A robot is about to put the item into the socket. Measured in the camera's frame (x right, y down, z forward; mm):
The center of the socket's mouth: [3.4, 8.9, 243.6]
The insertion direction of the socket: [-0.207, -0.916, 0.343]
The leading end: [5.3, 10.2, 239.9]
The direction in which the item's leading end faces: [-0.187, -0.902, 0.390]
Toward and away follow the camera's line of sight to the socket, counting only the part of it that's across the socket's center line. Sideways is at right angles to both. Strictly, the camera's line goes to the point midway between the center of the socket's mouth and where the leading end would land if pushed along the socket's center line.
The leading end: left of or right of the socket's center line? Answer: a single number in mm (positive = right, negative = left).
1.6

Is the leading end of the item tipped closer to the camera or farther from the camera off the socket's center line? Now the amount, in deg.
Farther, 3°

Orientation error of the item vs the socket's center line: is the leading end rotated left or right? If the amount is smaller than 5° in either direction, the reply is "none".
none

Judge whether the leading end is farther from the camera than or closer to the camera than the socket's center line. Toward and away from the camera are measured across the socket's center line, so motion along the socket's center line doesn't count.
Closer
